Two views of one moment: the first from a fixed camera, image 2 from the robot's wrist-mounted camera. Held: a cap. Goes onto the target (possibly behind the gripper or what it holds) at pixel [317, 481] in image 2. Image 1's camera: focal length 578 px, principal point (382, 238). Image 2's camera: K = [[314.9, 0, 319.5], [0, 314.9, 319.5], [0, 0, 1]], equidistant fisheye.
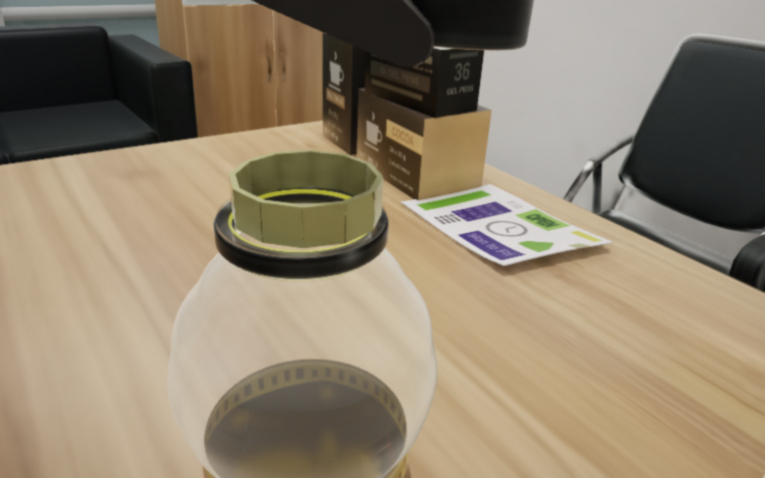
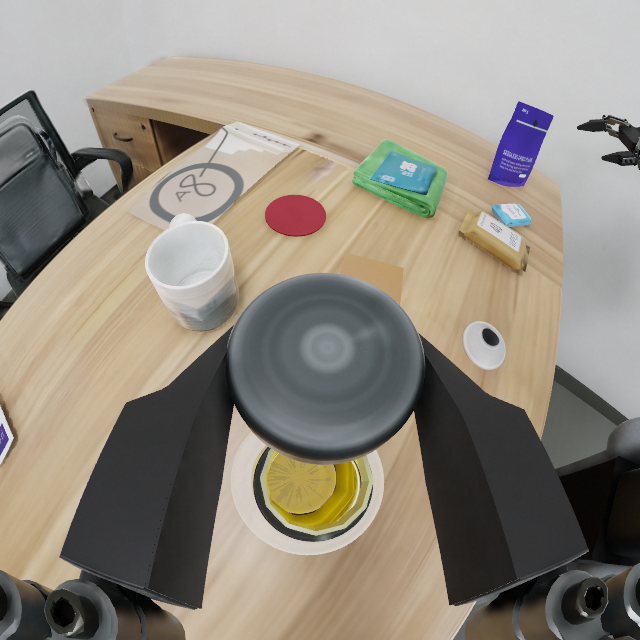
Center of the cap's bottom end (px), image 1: (418, 31)
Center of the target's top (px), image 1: (306, 175)
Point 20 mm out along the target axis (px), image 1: (305, 88)
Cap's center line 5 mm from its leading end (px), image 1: (421, 3)
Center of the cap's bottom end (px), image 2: (324, 373)
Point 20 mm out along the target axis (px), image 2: (325, 482)
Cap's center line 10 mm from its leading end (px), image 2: (326, 355)
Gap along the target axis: 34 mm
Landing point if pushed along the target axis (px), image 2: (312, 406)
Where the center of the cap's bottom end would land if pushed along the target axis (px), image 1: (406, 194)

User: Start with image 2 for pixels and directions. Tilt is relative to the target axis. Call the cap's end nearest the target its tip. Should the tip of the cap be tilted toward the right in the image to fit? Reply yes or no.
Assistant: no

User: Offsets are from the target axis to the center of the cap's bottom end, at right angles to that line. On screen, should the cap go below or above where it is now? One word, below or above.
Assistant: below

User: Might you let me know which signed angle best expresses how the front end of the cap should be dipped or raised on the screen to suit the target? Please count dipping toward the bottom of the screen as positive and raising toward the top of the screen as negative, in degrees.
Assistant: -2.4°

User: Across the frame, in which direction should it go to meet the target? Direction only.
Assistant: right

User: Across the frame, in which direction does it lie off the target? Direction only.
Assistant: left

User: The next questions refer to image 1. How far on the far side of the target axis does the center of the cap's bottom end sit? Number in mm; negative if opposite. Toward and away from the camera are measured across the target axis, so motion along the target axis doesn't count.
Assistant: -9

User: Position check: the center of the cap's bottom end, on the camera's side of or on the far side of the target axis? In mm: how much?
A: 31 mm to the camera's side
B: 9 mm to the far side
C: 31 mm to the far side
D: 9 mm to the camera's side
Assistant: D

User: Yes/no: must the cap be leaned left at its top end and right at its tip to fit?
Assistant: yes

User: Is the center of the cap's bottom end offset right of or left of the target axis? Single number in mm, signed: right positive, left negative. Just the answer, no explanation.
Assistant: +23

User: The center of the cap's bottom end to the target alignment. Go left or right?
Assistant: Left
